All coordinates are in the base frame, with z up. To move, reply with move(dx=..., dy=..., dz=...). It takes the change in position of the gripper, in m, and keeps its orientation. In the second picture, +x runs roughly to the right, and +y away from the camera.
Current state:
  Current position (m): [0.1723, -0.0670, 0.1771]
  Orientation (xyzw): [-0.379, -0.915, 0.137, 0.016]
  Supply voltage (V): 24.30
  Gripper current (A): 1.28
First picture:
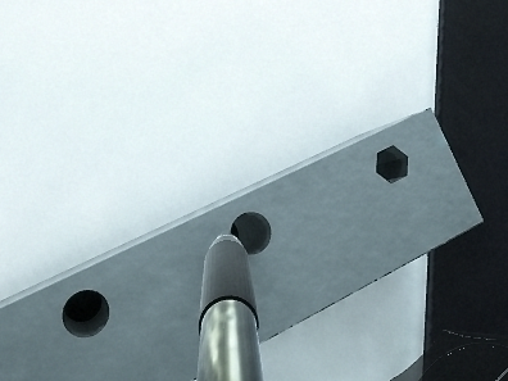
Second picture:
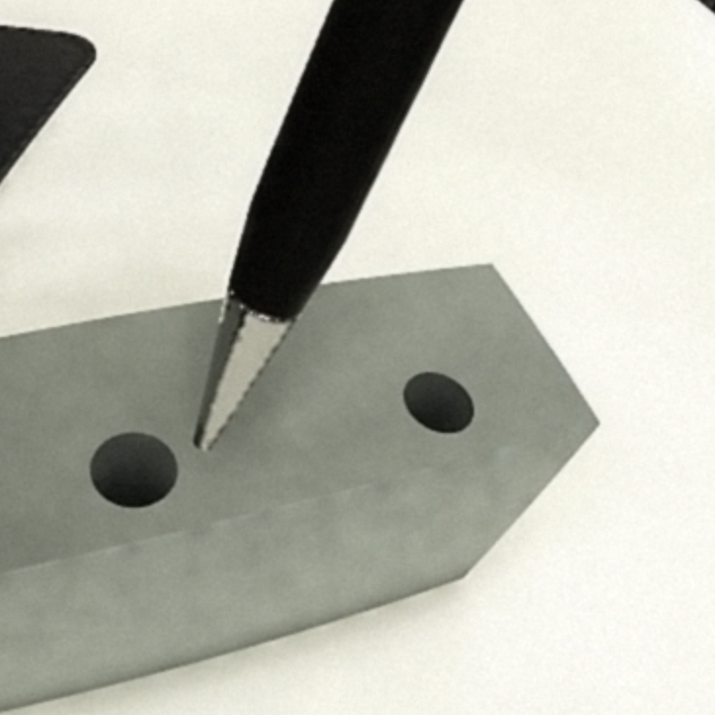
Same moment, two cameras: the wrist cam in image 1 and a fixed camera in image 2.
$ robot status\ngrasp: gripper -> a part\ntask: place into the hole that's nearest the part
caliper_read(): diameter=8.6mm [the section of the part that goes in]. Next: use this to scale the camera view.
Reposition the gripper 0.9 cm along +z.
move(dx=0.0000, dy=0.0000, dz=0.0090)
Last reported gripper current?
1.28 A
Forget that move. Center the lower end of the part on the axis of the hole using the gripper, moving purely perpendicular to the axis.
move(dx=-0.0073, dy=-0.0003, dz=0.0000)
